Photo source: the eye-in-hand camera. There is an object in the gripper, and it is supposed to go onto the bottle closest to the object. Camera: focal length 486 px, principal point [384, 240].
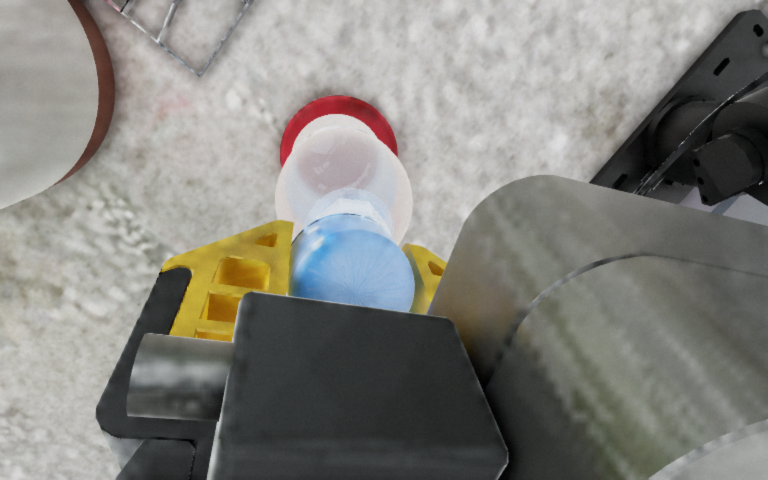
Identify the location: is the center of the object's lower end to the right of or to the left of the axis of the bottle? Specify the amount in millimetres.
Left, 3.6 mm
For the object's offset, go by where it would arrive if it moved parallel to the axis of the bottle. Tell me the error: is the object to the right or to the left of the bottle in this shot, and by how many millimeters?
To the left, 3.6 millimeters
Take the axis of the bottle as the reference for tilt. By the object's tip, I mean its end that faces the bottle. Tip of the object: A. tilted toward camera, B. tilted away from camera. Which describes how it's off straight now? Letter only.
B
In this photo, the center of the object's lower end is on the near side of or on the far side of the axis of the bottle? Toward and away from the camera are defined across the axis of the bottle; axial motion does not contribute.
Near side
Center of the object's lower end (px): [342, 269]
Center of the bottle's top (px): [352, 248]
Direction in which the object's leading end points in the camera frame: [-0.22, -0.25, 0.94]
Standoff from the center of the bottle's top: 23.6 mm
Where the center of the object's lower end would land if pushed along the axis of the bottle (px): [340, 243]
